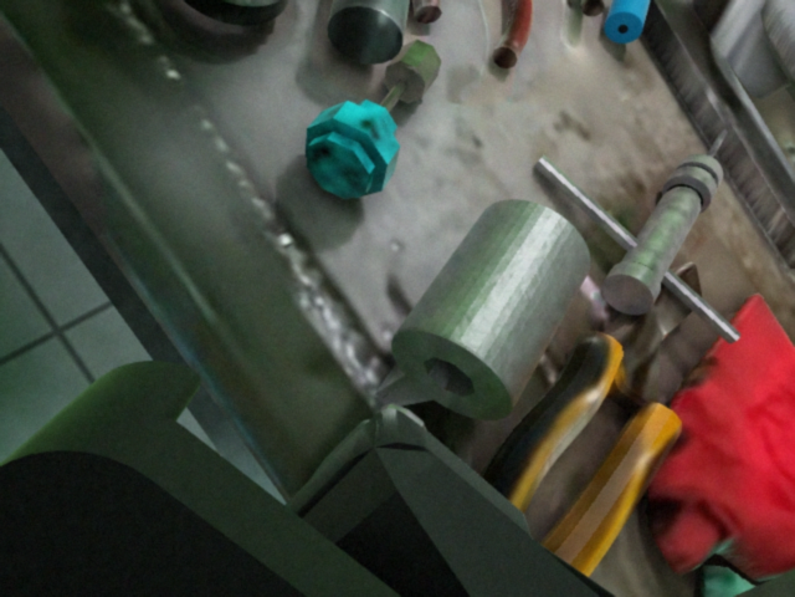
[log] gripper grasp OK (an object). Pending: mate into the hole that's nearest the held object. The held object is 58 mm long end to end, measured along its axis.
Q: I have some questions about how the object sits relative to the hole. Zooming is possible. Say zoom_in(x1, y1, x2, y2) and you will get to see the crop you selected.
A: zoom_in(340, 260, 540, 460)
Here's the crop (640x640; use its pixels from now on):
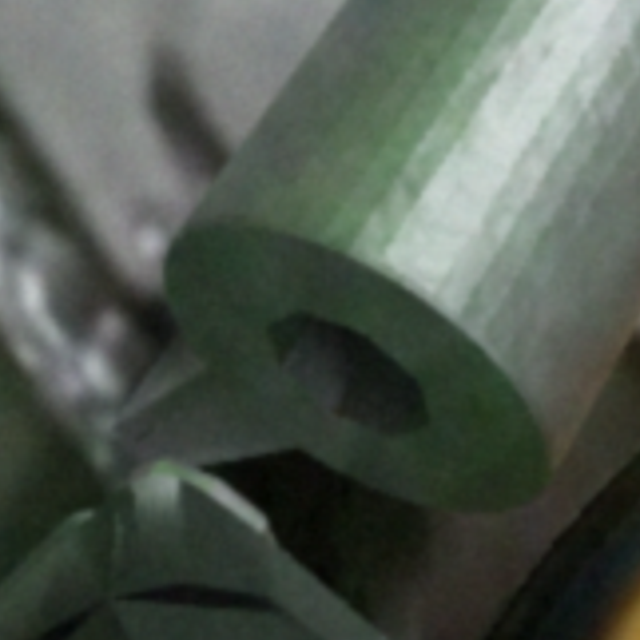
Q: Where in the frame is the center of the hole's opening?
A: (347, 375)
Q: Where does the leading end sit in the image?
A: (212, 505)
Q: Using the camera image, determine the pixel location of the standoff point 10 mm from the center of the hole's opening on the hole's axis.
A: (283, 475)
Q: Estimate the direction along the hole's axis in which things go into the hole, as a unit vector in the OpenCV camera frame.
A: [0.52, -0.70, 0.49]
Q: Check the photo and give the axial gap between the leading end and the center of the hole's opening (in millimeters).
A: 16.9
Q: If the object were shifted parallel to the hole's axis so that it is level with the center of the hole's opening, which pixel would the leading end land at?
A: (326, 330)
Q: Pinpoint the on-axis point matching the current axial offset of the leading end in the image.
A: (237, 548)
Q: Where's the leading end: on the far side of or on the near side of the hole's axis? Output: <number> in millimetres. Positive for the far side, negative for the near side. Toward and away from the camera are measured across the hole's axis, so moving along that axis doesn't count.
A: -4.4
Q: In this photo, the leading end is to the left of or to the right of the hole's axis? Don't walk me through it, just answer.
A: left
